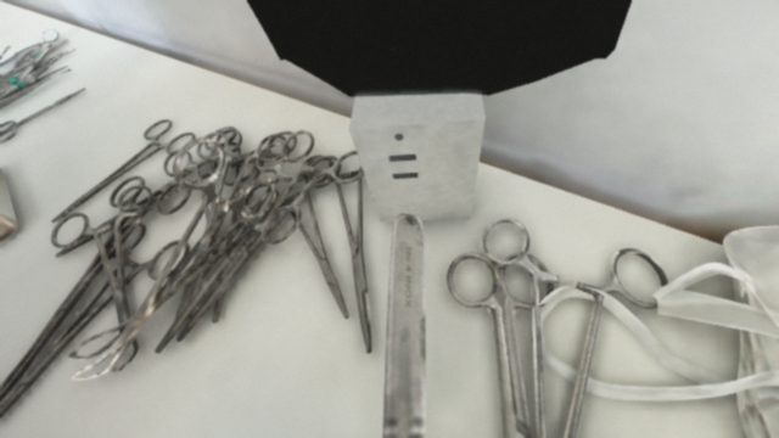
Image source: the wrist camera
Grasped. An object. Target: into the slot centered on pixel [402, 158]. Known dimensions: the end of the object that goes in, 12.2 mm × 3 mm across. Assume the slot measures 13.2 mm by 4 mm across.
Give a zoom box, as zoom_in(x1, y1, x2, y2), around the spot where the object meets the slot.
zoom_in(310, 80, 570, 340)
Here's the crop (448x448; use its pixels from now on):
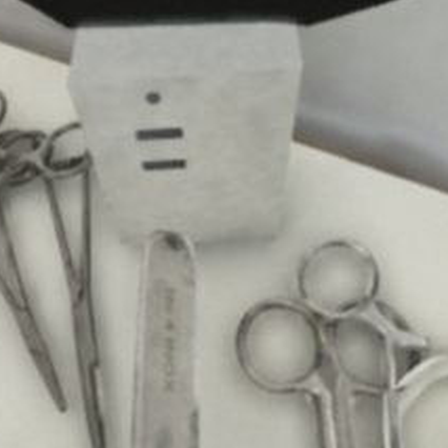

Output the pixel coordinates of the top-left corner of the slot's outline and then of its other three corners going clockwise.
(134, 130), (182, 127), (183, 138), (136, 140)

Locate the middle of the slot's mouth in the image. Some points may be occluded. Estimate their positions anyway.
(159, 134)

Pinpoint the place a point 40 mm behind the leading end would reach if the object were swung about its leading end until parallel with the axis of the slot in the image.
(162, 409)

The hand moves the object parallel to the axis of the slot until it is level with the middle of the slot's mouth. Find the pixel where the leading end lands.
(172, 127)

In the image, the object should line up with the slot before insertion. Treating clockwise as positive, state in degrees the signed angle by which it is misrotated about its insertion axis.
+18°

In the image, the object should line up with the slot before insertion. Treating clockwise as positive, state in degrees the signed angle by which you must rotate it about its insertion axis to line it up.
-18°

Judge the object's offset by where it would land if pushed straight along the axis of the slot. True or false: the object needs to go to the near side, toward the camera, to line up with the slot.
False

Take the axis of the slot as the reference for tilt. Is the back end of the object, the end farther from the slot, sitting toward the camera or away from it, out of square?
Toward the camera

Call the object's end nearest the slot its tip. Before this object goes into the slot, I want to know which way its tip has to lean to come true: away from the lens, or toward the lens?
Toward the lens

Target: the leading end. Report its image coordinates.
(168, 234)

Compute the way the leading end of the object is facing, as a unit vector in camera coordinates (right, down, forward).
[0.05, -0.80, 0.60]

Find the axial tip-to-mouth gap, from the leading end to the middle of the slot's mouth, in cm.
3.41 cm

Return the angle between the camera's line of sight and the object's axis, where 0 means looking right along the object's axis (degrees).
53°
